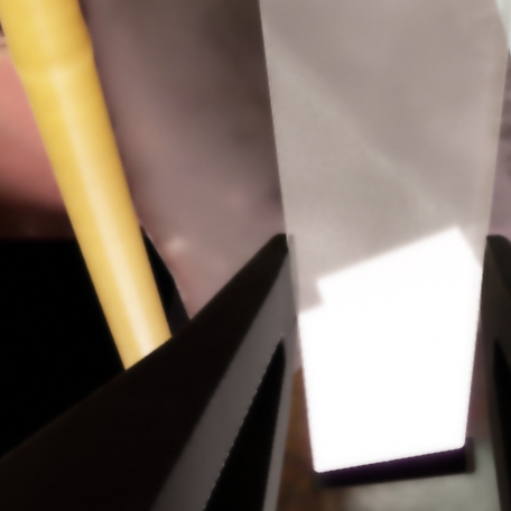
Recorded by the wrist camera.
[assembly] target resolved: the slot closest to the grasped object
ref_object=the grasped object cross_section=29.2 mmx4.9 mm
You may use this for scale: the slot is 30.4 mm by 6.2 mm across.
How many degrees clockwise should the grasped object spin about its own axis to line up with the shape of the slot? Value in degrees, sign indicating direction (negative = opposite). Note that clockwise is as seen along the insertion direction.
11

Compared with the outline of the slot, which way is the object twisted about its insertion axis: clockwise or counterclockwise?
It's twisted counterclockwise.

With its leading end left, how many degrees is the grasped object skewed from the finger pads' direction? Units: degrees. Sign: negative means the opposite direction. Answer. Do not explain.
0

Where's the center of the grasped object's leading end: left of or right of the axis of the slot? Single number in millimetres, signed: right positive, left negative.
1.6

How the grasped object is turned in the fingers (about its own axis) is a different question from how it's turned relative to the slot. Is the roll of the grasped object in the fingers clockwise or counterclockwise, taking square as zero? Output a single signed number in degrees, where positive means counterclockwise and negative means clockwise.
10

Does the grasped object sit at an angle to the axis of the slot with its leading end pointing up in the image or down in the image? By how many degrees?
down, 5°

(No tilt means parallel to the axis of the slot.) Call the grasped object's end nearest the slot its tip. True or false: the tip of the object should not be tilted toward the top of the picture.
False

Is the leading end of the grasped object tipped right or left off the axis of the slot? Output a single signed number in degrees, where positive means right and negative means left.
-17

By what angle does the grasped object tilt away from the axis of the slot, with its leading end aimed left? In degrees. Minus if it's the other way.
17

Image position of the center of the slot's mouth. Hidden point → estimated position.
(391,464)

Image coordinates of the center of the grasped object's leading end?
(388,447)

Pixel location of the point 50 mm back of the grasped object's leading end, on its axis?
(388,280)

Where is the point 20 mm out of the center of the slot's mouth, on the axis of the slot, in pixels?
(359,420)

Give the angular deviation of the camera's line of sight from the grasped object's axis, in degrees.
27°

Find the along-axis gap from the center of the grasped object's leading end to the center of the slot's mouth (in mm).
7.1 mm

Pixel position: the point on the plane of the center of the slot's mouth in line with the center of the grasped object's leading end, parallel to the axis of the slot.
(399,462)

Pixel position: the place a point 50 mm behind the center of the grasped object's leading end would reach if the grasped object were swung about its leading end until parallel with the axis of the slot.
(289,312)
